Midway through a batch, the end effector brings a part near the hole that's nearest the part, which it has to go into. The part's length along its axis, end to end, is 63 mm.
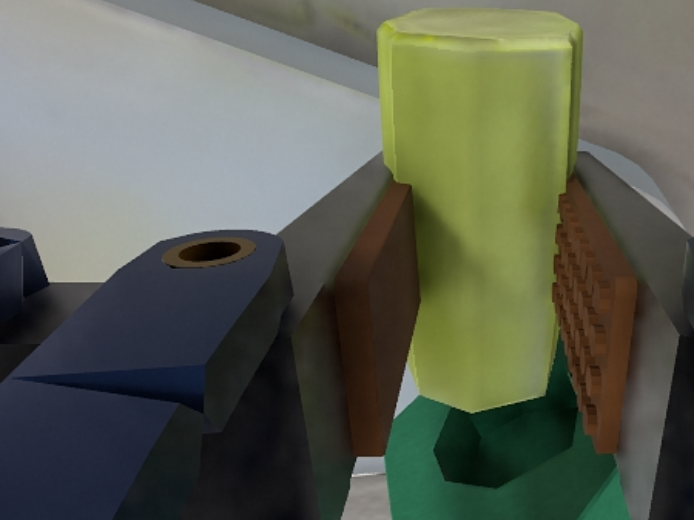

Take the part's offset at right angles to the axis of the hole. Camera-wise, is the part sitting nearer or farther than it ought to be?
farther

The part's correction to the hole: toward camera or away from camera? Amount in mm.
Toward camera, 2.8 mm.

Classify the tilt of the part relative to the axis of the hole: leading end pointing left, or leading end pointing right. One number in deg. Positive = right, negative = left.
-21

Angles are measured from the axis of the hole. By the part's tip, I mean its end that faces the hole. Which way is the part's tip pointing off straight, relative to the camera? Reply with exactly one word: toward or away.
away

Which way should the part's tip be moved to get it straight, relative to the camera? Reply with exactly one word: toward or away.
toward
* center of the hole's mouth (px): [506, 420]
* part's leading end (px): [483, 363]
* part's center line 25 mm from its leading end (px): [484, 257]
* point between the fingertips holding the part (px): [485, 215]
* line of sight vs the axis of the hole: 48 degrees
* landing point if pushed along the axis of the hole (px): [507, 409]
